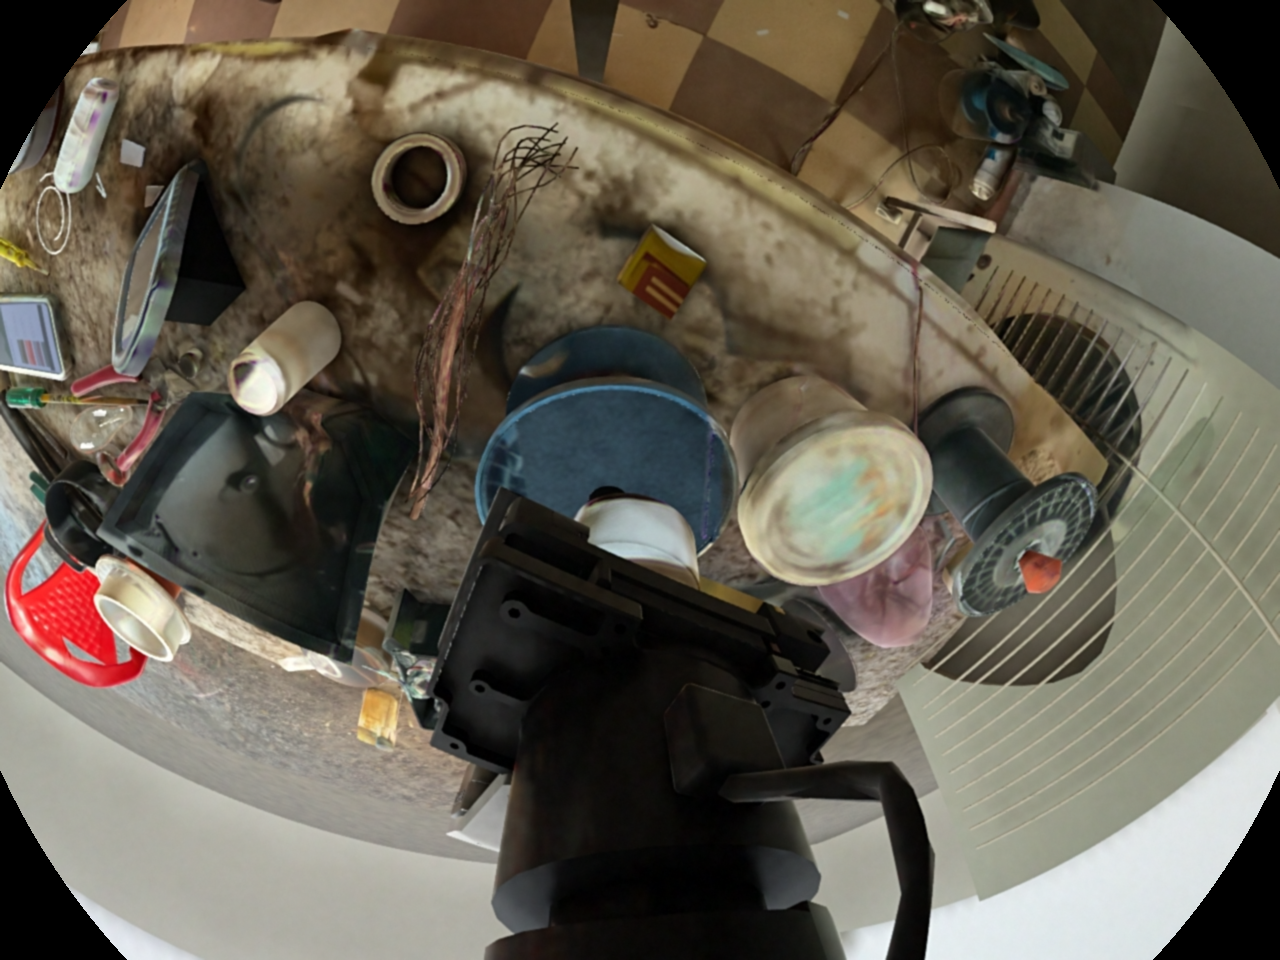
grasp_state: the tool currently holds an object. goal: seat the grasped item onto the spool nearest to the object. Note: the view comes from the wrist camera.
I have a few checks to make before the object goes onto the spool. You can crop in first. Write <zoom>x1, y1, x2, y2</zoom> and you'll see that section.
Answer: <zoom>300, 180, 900, 780</zoom>
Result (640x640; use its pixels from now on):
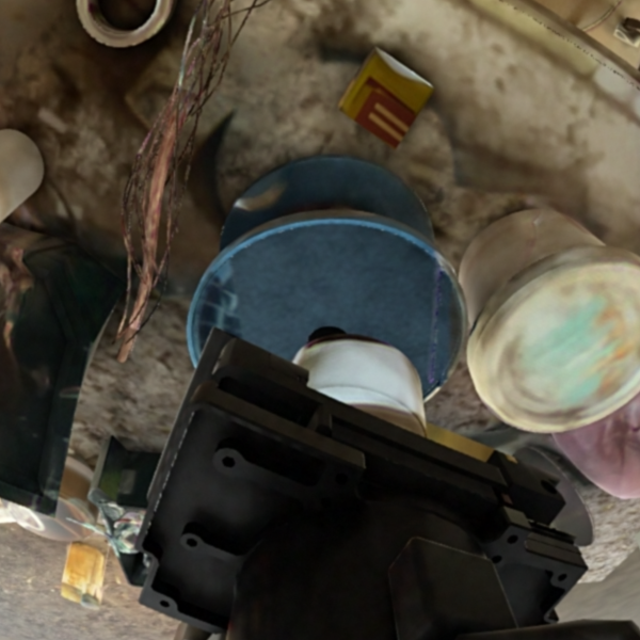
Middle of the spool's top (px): [329, 343]
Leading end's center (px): [354, 385]
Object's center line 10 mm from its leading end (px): [350, 403]
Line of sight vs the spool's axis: 41 deg
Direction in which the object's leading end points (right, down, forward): [0.13, -0.59, 0.80]
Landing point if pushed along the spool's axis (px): [347, 324]

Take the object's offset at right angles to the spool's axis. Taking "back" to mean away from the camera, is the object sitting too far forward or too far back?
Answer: too far forward

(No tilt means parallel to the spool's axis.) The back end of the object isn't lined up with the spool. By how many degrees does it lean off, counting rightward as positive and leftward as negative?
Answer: -13°

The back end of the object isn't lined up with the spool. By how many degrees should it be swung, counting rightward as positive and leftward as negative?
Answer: +13°

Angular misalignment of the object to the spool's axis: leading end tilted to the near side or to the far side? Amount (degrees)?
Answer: Far side, 3 deg
